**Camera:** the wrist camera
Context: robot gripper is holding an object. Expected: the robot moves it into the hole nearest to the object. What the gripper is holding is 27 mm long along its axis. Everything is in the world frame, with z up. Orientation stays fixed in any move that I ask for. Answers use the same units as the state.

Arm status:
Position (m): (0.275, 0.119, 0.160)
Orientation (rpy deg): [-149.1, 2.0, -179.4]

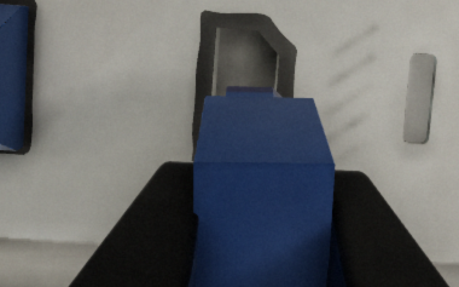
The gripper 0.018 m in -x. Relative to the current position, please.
(-0.018, 0.000, 0.000)
